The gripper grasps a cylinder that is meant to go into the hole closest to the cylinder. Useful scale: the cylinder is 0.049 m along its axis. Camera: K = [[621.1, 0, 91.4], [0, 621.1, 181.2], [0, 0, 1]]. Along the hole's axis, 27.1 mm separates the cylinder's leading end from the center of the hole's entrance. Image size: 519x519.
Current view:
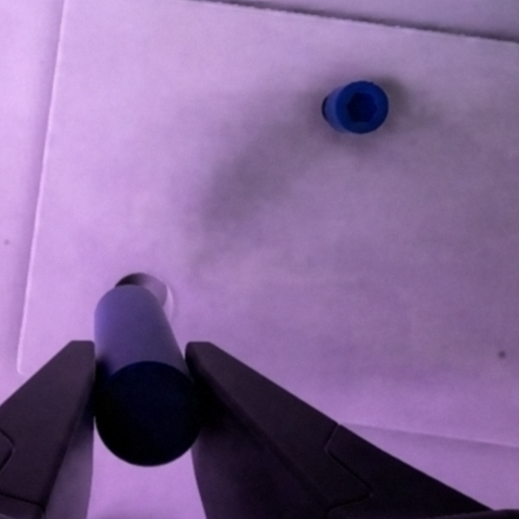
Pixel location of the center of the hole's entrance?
(140, 304)

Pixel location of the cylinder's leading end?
(129, 318)

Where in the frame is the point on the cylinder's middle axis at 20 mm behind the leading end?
(134, 348)

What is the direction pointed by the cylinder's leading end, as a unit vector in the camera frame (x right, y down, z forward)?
[0.00, -0.06, 1.00]

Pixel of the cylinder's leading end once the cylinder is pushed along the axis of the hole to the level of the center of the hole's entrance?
(125, 290)

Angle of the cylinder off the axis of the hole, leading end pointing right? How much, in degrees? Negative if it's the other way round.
-1

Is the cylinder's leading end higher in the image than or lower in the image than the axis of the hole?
higher

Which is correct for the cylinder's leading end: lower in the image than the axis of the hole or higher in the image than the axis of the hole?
higher
